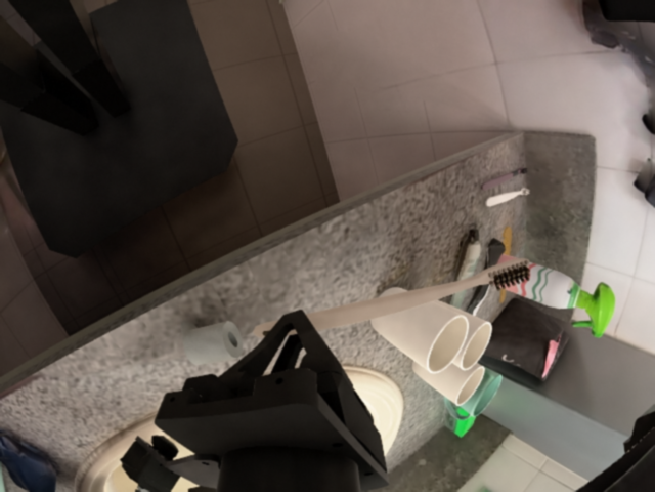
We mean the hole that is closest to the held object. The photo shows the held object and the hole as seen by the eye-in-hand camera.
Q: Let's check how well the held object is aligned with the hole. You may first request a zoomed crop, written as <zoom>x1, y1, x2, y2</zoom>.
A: <zoom>210, 280, 320, 390</zoom>
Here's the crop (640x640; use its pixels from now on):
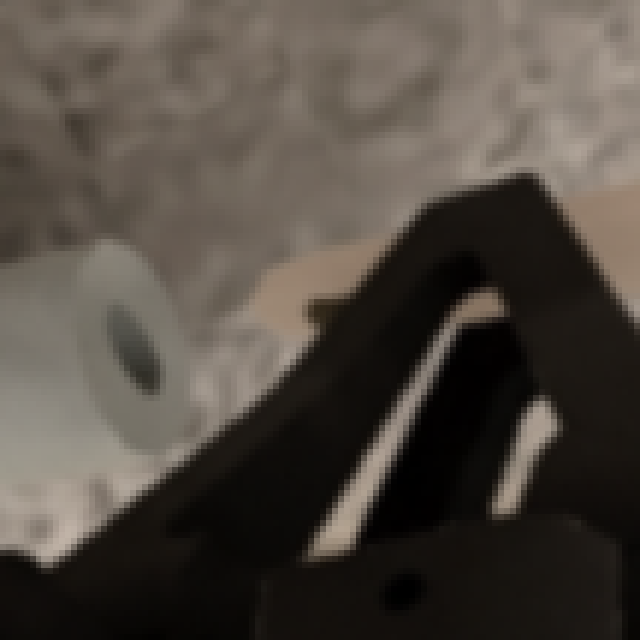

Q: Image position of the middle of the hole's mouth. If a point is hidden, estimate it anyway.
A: (134, 349)

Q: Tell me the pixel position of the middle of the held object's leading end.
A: (261, 307)

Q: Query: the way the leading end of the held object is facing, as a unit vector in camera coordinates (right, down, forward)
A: [-0.92, 0.28, 0.28]

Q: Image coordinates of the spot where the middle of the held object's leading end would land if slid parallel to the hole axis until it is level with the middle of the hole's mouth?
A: (129, 337)

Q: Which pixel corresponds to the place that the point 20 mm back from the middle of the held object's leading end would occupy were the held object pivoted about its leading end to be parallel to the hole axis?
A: (409, 272)

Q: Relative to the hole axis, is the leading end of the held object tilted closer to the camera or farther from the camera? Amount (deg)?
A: 10° farther

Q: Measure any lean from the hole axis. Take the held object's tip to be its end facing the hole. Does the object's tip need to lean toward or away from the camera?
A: It needs to lean toward the camera.

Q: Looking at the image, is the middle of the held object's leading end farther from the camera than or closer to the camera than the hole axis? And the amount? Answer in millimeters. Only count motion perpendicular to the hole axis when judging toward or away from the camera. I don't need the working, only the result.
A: 0 mm

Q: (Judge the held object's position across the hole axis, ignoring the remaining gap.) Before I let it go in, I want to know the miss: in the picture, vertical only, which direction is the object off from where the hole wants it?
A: Up

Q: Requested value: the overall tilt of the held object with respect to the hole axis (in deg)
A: 10
